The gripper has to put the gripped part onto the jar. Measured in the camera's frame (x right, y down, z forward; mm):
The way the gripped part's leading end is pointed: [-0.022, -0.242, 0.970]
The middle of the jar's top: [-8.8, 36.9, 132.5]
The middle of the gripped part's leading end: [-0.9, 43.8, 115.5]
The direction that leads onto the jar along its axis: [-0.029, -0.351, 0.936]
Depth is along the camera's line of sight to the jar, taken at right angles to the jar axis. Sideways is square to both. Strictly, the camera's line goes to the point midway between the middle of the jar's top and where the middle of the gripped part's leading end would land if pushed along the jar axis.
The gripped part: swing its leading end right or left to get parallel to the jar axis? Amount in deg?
Left, 1°
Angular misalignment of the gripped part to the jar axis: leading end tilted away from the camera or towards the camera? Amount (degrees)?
Away, 7°
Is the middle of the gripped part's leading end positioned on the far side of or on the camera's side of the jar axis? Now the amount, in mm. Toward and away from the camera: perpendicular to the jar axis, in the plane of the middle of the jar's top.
0 mm
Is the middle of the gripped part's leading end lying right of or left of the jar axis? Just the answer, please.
Right
